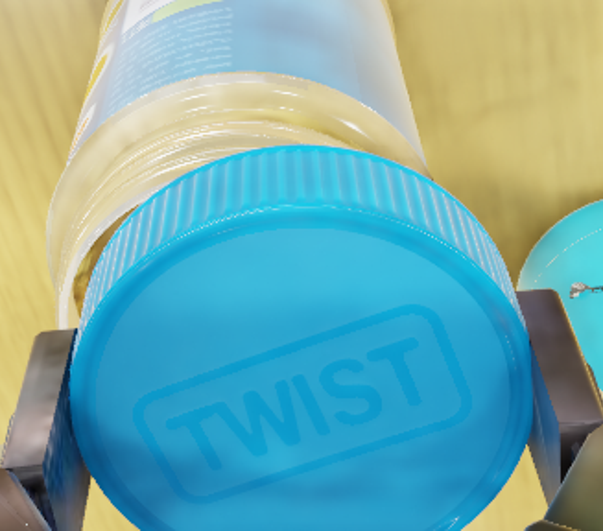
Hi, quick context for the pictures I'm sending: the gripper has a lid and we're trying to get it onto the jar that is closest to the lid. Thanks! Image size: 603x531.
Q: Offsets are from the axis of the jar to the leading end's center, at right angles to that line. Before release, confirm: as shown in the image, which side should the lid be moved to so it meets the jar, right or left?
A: Left
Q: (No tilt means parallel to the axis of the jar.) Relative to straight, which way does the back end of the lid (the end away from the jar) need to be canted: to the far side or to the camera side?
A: Far side
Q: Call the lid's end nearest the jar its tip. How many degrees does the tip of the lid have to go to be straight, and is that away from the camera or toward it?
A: 4.3°, toward the camera
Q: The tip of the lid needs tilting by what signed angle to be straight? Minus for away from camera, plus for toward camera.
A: +4.3°
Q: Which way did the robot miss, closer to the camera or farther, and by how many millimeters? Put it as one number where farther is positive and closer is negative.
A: -1 mm
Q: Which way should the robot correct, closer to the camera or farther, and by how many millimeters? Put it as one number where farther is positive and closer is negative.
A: +1 mm
